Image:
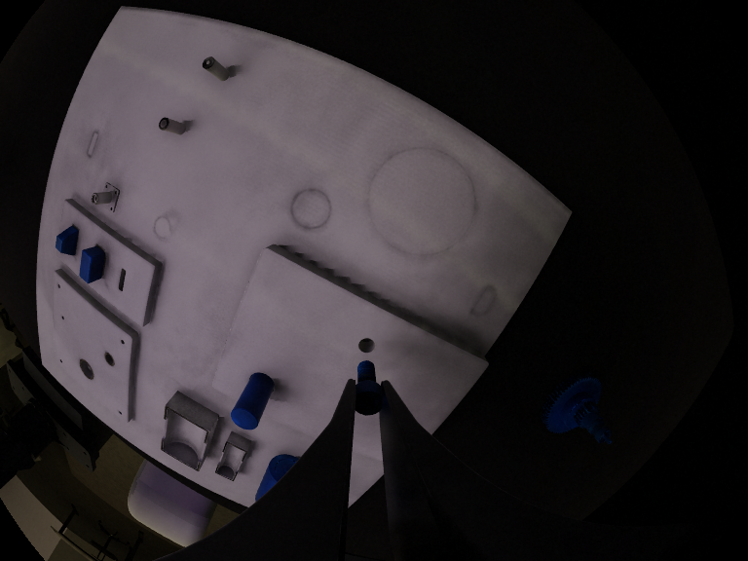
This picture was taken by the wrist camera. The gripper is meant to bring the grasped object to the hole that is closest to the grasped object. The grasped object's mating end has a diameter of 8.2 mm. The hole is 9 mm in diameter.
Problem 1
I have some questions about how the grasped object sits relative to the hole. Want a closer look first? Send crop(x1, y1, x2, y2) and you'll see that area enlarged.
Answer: crop(310, 290, 430, 410)
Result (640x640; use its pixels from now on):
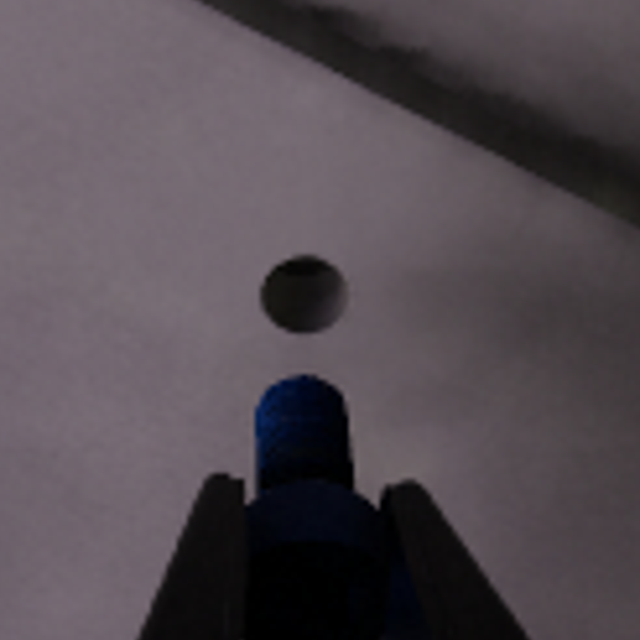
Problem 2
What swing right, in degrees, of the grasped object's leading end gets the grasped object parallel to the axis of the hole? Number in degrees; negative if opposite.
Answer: 0.8
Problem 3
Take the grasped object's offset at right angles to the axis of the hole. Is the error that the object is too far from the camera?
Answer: No
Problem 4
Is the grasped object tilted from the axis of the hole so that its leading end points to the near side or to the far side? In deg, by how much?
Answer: far side, 0.6°
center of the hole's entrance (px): (305, 296)
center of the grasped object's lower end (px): (301, 410)
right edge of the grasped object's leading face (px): (347, 409)
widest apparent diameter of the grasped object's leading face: 92 px
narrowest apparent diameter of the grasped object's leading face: 77 px
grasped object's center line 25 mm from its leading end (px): (309, 580)
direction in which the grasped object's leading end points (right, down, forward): [-0.05, -0.26, 0.97]
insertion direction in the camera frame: [-0.03, -0.27, 0.96]
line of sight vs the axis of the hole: 27.9°
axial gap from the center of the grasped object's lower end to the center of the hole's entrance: 28.2 mm
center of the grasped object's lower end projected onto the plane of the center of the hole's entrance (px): (298, 268)
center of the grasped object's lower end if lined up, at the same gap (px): (309, 441)
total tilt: 0.9°
